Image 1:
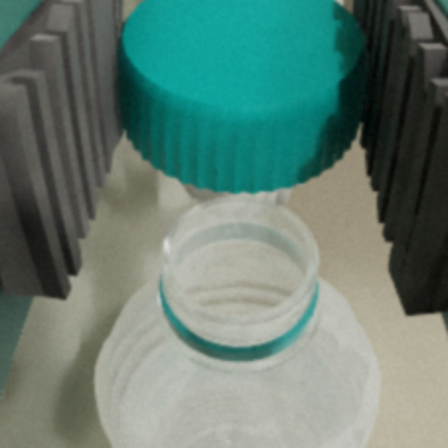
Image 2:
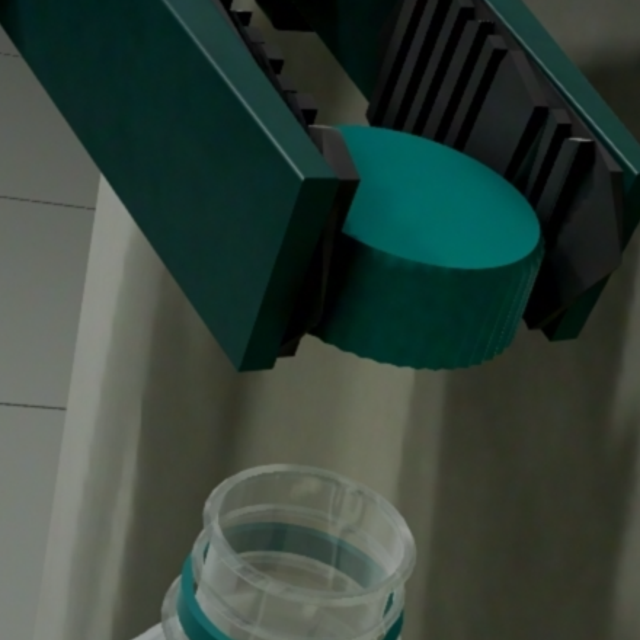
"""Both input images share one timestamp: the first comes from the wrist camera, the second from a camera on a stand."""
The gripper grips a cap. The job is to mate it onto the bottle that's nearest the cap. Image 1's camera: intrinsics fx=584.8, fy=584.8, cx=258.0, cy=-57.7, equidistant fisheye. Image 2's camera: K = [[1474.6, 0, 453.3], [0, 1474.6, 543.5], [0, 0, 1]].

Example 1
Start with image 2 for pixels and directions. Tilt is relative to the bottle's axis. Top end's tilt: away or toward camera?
toward

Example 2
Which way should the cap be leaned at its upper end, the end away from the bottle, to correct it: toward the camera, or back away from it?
Back away from it

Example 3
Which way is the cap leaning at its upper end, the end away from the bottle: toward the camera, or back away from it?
Toward the camera
